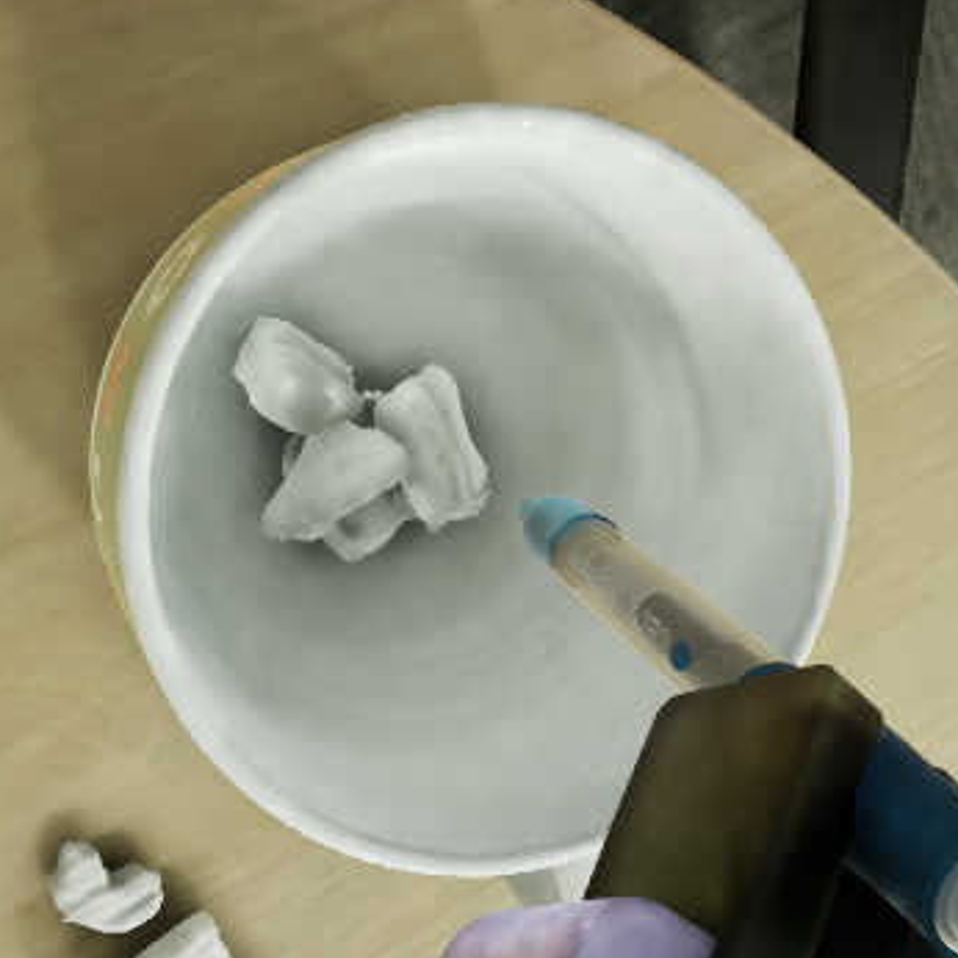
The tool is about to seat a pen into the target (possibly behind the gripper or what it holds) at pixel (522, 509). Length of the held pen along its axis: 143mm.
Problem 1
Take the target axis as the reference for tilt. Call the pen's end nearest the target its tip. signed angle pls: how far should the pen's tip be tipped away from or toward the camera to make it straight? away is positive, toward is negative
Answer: -4°

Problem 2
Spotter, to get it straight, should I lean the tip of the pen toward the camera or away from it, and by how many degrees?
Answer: Toward the camera, 4°

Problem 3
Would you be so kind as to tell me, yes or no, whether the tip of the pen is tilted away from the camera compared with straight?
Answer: Yes

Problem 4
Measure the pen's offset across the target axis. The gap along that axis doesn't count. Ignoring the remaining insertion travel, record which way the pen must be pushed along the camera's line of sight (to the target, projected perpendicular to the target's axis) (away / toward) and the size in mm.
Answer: Away, 1 mm

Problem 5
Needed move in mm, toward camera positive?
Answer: -1 mm

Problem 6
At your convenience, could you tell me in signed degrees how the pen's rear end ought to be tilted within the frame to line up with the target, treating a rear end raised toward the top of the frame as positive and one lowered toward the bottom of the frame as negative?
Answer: +7°
